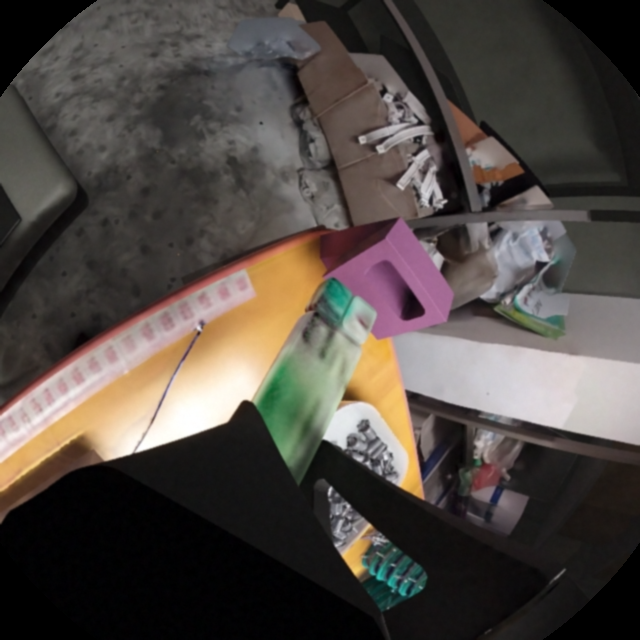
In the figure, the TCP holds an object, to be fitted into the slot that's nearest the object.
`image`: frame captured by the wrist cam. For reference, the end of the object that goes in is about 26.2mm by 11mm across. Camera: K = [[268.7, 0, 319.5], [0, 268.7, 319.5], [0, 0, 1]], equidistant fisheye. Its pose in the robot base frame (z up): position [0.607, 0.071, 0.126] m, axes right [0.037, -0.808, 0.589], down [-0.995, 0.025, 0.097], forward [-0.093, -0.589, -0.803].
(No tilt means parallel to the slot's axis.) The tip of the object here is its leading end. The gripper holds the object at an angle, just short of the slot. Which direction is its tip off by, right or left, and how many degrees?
Left, 6.8 degrees

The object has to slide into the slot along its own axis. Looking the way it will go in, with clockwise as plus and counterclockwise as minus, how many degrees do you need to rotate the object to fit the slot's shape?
+3.4°

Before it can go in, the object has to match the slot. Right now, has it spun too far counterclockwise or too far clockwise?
counterclockwise

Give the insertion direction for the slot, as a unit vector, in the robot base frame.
[0.63, -0.75, -0.21]

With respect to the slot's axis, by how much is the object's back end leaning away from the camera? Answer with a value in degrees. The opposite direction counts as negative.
7.8

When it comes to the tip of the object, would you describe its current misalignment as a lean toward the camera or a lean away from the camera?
Toward

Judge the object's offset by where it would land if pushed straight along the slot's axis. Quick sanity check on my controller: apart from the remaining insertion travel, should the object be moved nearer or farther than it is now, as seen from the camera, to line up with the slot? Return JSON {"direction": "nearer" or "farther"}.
{"direction": "nearer"}

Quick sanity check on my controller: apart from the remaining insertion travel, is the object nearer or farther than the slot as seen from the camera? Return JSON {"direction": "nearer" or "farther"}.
{"direction": "farther"}

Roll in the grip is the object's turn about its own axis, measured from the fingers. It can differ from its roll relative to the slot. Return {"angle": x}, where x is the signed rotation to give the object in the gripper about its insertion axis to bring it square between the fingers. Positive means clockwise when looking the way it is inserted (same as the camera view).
{"angle": -2.7}
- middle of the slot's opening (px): (395, 292)
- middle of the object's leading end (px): (351, 296)
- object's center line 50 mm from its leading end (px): (294, 407)
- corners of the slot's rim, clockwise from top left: (361, 271), (387, 257), (428, 314), (401, 322)
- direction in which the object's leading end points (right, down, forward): [0.43, -0.79, 0.45]
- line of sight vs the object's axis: 55.8°
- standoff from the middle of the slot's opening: 10 mm
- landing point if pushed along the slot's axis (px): (361, 281)
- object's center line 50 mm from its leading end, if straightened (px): (280, 394)
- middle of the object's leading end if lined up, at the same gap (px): (387, 308)
